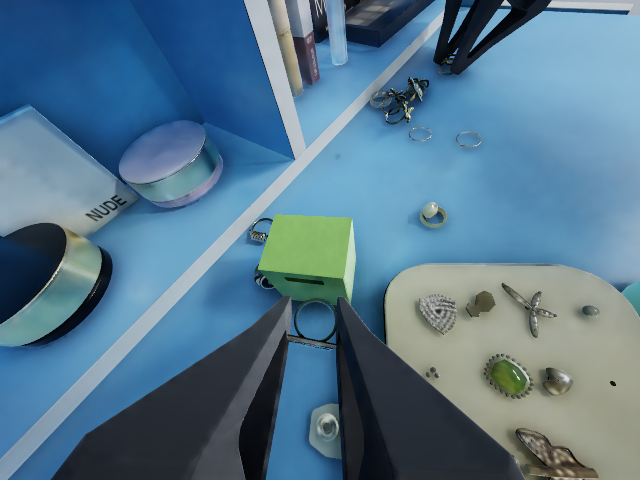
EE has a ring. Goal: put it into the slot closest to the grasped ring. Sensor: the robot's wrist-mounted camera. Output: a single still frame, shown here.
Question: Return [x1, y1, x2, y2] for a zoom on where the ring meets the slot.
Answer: [240, 230, 400, 390]
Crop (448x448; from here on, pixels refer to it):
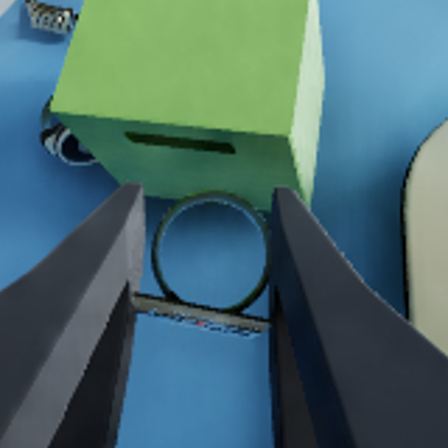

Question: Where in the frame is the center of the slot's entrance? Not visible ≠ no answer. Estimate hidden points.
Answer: [179, 142]

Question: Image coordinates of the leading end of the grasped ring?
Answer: [223, 192]

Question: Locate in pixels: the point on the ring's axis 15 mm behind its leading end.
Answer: [206, 285]

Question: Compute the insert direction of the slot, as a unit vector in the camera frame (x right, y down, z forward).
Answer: [0.17, -0.86, 0.48]

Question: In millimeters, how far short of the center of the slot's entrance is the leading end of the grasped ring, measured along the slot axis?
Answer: 9.1 mm

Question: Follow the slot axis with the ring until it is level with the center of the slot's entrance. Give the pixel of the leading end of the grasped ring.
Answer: [232, 141]

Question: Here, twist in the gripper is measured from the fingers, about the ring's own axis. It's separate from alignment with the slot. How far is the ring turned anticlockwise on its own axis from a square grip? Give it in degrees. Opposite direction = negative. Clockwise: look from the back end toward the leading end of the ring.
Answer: -3

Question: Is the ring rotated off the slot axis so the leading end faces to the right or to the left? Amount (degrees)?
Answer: 0 degrees

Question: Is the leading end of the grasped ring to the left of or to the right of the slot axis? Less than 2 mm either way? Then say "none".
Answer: right

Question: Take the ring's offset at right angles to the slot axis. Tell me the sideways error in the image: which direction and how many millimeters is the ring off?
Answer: Right, 9.3 mm

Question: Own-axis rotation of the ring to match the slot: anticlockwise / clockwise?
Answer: anticlockwise

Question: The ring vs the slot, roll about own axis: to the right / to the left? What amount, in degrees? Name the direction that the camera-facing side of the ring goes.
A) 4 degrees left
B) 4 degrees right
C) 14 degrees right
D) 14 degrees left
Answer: C

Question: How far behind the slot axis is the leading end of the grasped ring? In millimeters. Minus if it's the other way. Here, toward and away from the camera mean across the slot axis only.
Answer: -6.4
